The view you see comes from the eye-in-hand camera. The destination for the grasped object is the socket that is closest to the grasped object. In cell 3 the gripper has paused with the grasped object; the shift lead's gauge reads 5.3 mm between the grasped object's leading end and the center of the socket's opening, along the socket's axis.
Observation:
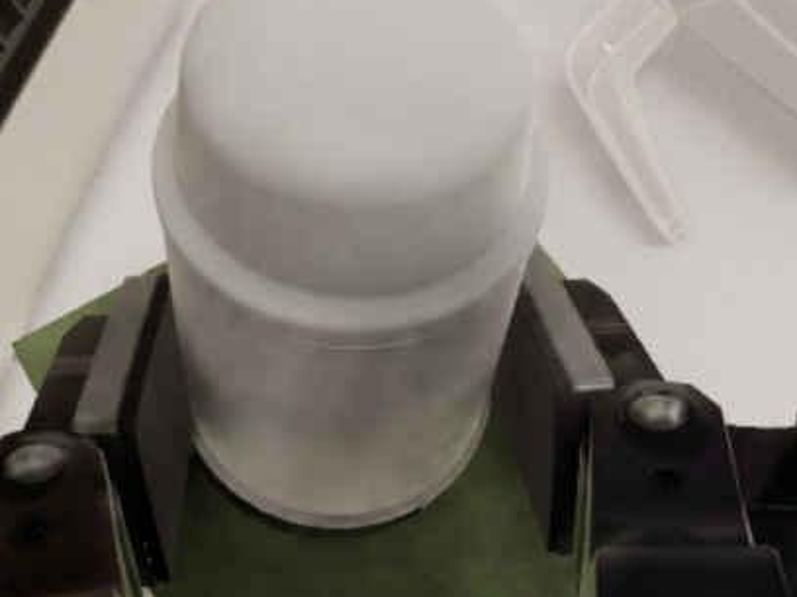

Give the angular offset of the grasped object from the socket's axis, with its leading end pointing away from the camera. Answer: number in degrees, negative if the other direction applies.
-7

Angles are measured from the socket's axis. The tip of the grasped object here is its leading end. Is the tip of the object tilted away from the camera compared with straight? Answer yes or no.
no

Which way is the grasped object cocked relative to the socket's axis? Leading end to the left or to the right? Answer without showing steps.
Right

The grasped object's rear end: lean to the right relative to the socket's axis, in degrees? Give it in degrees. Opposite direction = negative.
-3

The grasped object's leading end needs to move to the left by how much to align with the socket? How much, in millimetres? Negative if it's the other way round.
1

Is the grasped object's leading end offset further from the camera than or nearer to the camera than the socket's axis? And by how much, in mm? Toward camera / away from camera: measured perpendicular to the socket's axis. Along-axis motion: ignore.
0 mm
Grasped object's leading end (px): [335, 383]
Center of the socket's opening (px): [329, 390]
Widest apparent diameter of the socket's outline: 300 px
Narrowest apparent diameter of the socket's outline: 282 px
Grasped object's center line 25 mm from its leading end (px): [343, 301]
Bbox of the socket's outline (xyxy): [178, 253, 477, 537]
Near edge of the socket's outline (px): [294, 534]
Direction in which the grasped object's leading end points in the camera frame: [-0.08, 0.66, 0.75]
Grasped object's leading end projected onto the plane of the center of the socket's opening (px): [332, 392]
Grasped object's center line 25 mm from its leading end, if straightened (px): [348, 327]
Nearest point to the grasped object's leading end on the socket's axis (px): [331, 380]
